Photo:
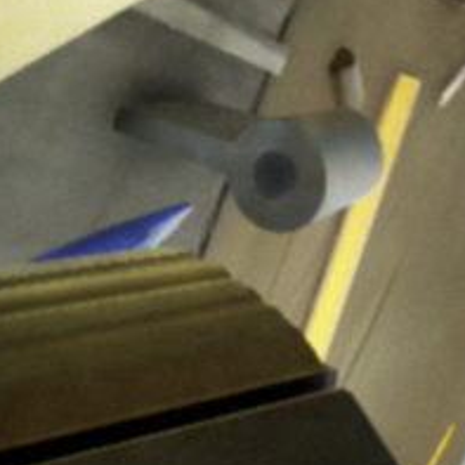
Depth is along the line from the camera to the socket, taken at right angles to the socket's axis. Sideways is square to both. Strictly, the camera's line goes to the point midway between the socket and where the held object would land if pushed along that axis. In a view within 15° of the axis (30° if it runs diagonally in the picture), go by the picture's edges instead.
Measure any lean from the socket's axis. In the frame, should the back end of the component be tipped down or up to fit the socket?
up
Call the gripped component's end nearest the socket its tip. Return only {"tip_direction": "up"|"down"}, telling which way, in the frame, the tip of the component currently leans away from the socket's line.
{"tip_direction": "up"}
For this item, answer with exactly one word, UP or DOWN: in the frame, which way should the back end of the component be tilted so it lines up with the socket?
UP
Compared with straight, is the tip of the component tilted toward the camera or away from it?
The tip is tilted 8° toward the camera.
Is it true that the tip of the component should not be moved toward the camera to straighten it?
Yes
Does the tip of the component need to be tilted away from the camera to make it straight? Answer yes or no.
yes
